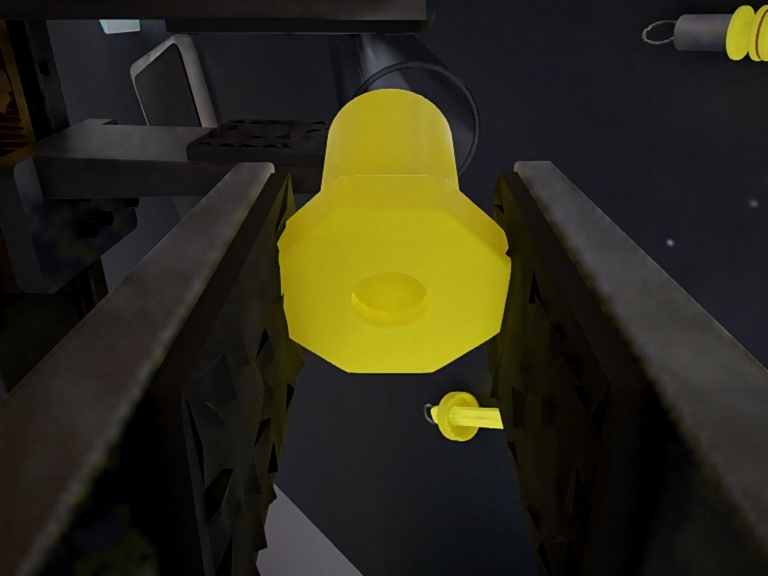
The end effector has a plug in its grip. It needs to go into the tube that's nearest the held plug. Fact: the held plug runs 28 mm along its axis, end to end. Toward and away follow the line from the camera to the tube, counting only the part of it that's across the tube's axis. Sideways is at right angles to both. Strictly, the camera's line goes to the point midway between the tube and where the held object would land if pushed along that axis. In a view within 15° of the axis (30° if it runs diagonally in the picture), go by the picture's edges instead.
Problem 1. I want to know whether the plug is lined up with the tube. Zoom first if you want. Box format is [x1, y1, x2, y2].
[170, 0, 560, 390]
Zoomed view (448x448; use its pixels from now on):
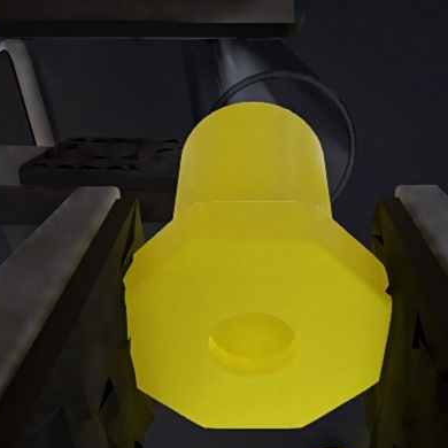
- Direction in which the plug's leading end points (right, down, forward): [0.01, -0.70, 0.71]
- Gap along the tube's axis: 4 mm
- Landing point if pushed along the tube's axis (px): (248, 155)
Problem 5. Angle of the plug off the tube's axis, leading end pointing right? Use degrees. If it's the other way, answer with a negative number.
+12
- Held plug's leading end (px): (252, 165)
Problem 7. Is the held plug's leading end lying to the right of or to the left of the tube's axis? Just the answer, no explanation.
Left
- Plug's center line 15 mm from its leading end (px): (252, 249)
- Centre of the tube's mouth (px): (278, 154)
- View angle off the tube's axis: 16 degrees
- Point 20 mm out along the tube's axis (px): (306, 207)
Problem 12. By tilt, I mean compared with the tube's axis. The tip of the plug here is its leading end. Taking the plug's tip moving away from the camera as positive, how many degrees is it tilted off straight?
-14°
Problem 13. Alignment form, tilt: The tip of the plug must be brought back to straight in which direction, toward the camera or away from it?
The tip must be brought back 14° away from the camera.
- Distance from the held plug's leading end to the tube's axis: 4 mm
